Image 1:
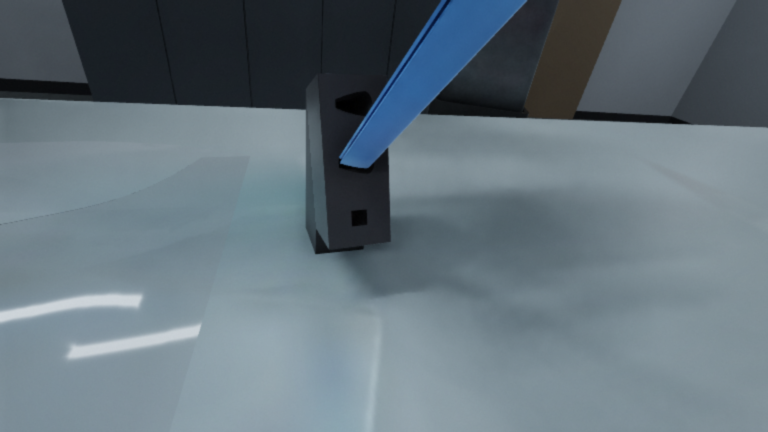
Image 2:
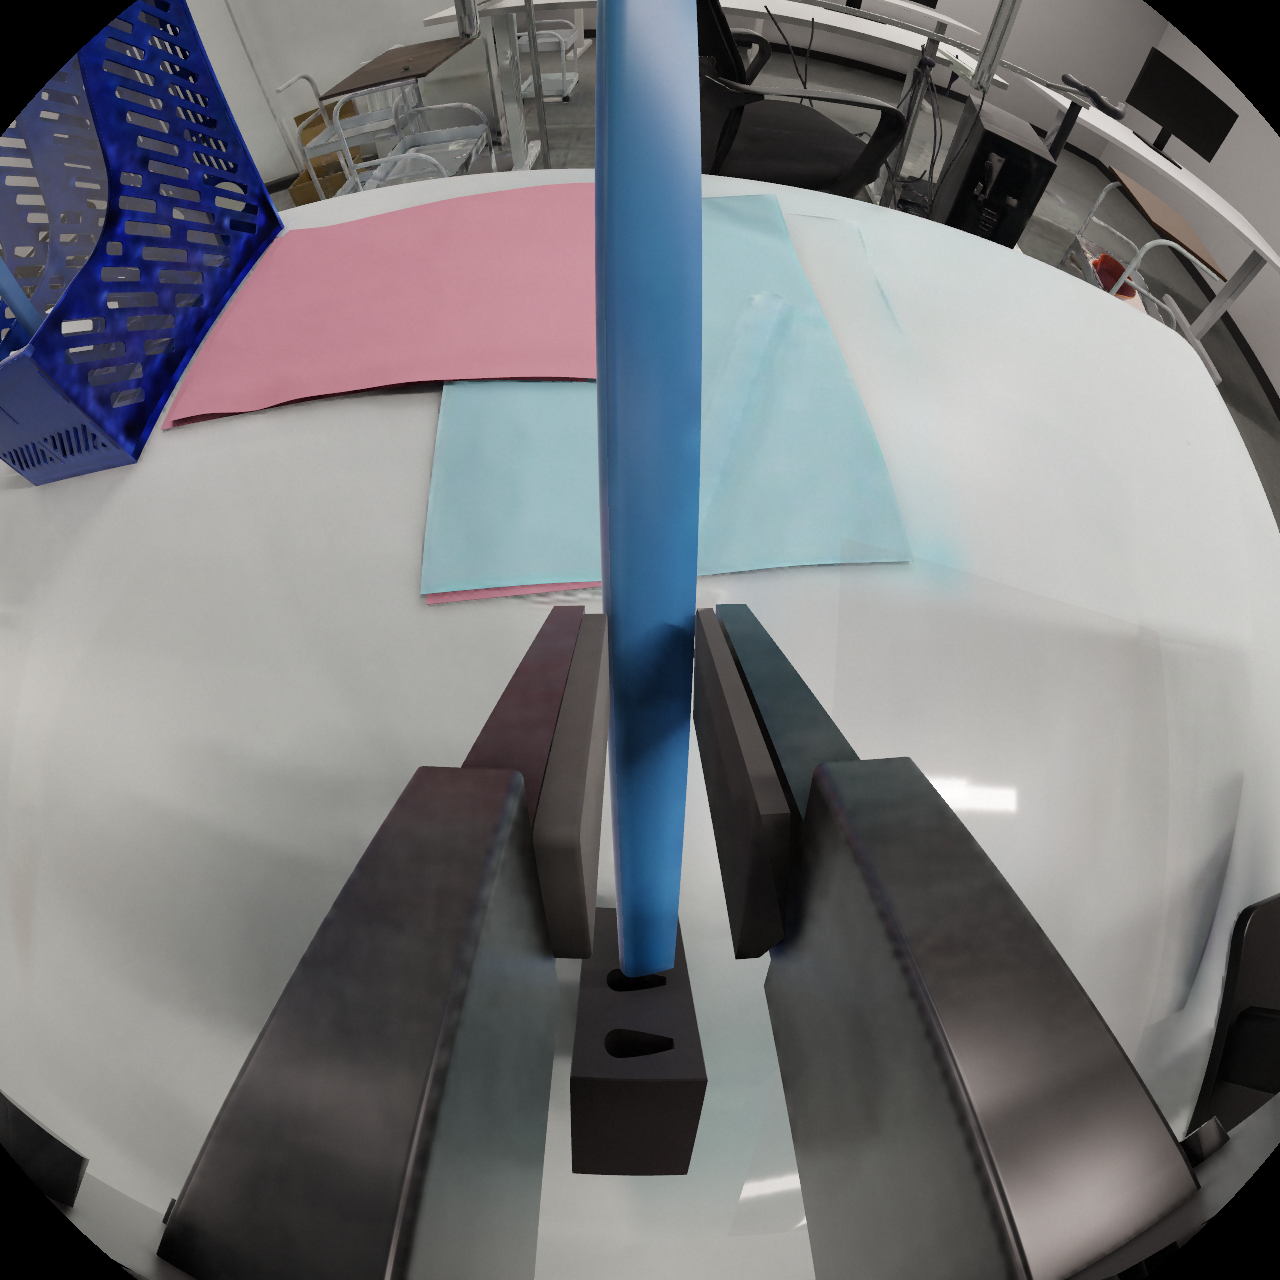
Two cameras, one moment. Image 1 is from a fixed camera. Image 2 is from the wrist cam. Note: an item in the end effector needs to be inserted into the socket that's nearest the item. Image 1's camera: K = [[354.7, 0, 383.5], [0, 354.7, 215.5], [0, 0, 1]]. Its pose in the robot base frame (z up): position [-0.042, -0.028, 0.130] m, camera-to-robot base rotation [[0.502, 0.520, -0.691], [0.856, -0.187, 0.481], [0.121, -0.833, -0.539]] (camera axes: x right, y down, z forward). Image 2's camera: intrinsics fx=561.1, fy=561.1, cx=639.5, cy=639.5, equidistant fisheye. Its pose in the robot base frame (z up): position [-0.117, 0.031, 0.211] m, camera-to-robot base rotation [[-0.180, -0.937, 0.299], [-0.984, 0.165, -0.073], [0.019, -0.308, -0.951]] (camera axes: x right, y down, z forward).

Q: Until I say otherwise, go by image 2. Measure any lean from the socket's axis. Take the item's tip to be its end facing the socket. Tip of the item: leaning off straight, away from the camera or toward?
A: Away
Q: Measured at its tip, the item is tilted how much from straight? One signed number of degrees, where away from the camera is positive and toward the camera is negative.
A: +22°
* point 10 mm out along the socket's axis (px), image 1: [363, 163]
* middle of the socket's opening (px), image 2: [636, 980]
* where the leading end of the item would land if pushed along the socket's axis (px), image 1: [351, 158]
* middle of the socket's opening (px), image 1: [356, 162]
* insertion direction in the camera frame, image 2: [-0.06, 1.00, 0.08]
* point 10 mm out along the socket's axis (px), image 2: [638, 950]
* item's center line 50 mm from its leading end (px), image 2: [647, 826]
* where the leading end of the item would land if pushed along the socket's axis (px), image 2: [644, 984]
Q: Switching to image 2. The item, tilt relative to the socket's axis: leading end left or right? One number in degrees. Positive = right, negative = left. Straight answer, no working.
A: 2
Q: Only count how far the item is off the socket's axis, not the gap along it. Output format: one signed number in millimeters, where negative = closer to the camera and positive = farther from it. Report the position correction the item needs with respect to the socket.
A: 1.5
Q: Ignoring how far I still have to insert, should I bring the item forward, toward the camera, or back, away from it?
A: I should bring it back.
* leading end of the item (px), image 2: [646, 964]
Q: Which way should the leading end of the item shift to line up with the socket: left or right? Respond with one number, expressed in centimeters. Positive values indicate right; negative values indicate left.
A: -0.22
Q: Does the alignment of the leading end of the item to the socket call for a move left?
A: yes
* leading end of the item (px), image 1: [355, 159]
